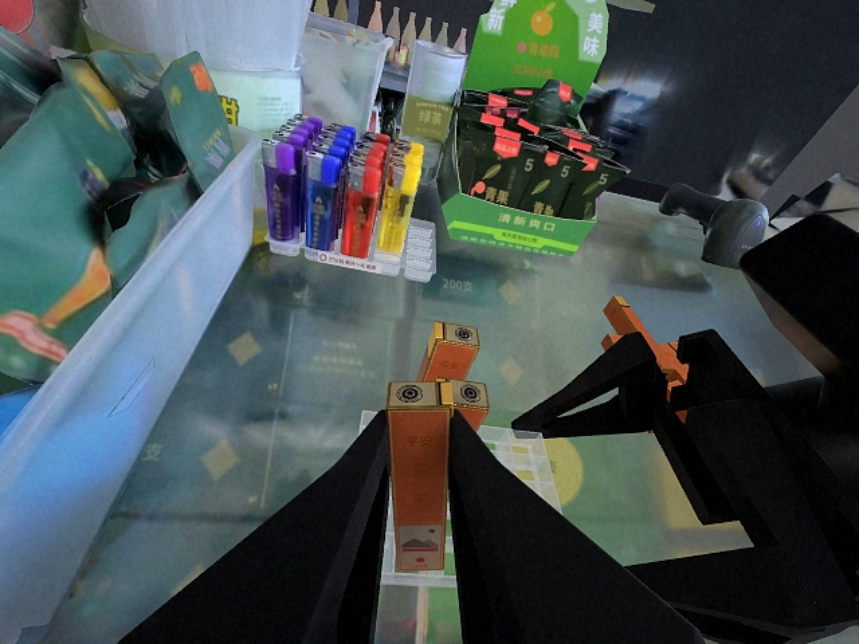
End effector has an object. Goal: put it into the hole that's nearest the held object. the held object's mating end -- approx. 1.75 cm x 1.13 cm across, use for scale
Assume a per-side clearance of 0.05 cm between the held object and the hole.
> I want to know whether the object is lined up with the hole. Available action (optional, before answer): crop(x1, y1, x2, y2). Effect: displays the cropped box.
crop(340, 434, 550, 644)
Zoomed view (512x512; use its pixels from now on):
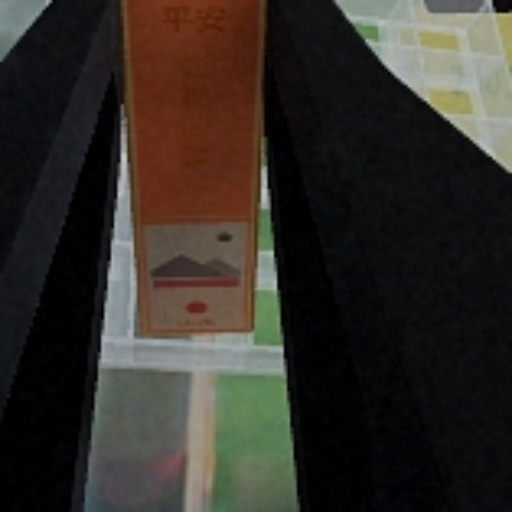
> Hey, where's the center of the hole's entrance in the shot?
(191, 293)
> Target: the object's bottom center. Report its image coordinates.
(196, 298)
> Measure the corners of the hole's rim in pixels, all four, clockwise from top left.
(137, 245), (245, 253), (248, 344), (133, 337)
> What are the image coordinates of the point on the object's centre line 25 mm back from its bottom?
(195, 202)
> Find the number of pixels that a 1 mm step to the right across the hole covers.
6.0
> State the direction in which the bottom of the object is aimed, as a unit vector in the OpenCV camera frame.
[-0.01, 0.86, 0.51]
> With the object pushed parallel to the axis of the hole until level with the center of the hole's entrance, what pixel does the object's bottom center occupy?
(189, 308)
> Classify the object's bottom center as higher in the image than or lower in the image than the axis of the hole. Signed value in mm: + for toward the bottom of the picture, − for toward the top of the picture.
2.1
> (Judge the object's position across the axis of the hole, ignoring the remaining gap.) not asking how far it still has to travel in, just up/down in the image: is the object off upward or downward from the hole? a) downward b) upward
a
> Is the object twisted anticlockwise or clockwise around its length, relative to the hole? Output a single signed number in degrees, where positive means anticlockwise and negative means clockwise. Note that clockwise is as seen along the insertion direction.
-1
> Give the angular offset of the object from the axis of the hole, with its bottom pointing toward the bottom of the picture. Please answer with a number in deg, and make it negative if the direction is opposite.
12
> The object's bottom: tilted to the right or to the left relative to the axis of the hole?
Right
